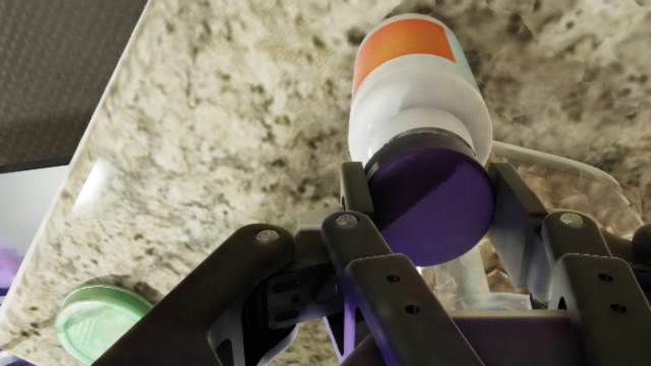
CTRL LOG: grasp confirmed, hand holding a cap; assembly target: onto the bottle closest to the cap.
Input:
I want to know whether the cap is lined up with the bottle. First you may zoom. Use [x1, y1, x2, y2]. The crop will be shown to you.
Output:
[330, 80, 520, 270]
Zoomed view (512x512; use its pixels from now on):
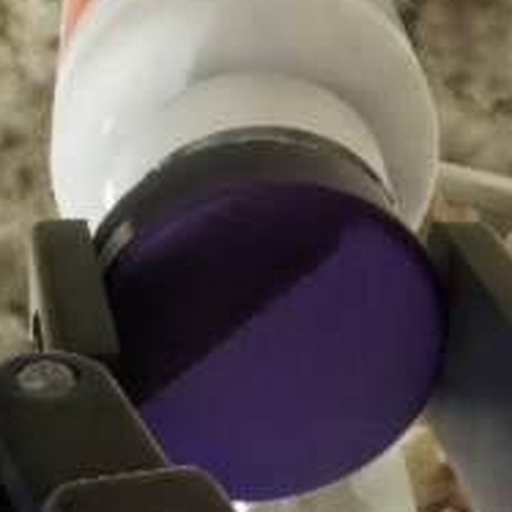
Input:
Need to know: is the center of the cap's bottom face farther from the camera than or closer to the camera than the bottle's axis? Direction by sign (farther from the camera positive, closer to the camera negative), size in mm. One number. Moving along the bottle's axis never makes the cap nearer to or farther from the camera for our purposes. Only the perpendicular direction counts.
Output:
2.8
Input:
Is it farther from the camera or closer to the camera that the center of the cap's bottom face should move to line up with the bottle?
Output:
closer
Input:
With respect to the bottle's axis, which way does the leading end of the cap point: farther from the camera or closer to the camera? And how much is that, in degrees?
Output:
3° farther
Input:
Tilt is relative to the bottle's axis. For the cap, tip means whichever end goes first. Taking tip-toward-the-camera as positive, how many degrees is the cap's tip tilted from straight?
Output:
-3 degrees
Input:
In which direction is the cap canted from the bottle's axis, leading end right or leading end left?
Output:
left
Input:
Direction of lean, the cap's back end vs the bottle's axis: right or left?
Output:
right
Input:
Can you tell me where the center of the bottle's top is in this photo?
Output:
(255, 255)
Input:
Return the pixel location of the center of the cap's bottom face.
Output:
(242, 295)
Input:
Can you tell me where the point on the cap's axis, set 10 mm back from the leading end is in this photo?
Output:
(261, 338)
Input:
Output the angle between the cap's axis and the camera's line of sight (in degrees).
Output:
31
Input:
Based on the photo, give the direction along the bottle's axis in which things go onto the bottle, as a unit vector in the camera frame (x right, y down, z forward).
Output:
[0.08, -0.52, 0.85]
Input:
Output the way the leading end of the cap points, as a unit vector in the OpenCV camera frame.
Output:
[-0.05, -0.46, 0.89]
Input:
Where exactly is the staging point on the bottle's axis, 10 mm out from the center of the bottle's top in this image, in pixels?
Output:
(262, 301)
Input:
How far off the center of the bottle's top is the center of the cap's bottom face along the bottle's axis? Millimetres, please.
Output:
4.0 mm
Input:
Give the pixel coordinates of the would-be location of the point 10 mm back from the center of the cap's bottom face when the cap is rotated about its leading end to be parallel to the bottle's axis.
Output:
(248, 343)
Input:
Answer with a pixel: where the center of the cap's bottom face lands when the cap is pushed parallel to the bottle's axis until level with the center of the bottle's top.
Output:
(240, 277)
